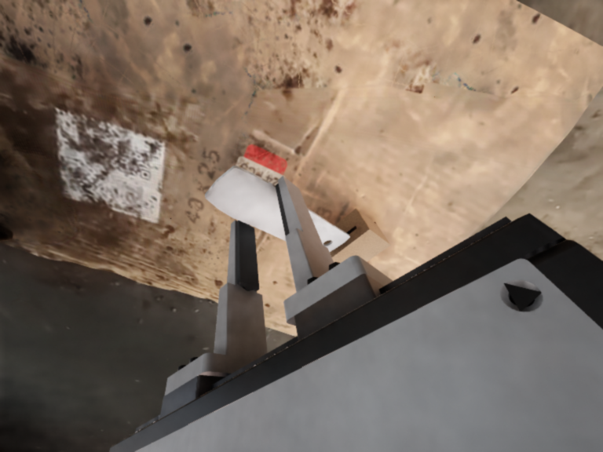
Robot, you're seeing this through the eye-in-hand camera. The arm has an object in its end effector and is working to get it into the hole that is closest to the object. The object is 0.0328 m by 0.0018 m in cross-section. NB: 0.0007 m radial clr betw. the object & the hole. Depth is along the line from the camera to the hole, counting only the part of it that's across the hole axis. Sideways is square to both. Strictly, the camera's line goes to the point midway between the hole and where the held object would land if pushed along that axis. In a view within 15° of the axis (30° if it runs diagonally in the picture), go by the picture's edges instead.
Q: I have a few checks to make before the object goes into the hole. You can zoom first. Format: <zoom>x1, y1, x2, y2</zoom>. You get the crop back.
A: <zoom>220, 130, 410, 320</zoom>
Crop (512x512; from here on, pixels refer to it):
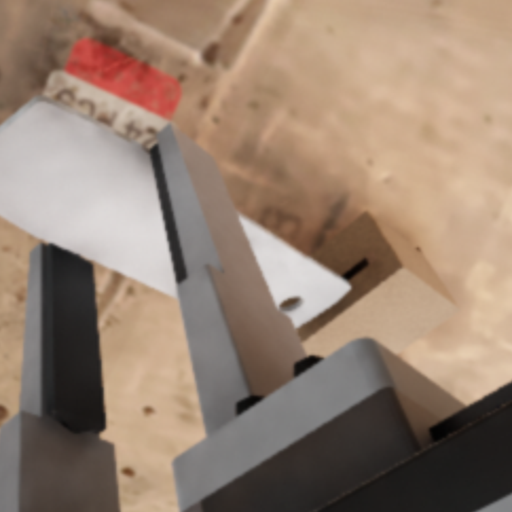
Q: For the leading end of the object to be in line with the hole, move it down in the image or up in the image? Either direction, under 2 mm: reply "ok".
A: Up
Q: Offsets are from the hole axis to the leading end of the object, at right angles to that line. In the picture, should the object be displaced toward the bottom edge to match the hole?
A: No
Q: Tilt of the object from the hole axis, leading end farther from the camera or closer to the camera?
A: Farther
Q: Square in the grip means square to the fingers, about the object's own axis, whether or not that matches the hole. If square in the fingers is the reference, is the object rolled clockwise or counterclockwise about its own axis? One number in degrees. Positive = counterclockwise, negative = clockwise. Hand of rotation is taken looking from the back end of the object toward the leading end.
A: -2
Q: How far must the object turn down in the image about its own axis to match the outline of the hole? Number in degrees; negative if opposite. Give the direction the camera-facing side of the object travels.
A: -3
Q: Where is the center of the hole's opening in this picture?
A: (326, 292)
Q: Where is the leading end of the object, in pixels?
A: (312, 315)
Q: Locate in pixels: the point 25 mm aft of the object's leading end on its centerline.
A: (271, 293)
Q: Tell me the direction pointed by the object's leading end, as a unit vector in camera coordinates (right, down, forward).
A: [0.58, 0.33, 0.75]
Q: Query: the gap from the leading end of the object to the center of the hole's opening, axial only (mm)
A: 3
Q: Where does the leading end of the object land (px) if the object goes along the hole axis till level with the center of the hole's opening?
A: (318, 318)
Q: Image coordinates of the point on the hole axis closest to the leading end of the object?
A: (320, 289)
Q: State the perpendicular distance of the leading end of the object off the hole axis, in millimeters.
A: 9
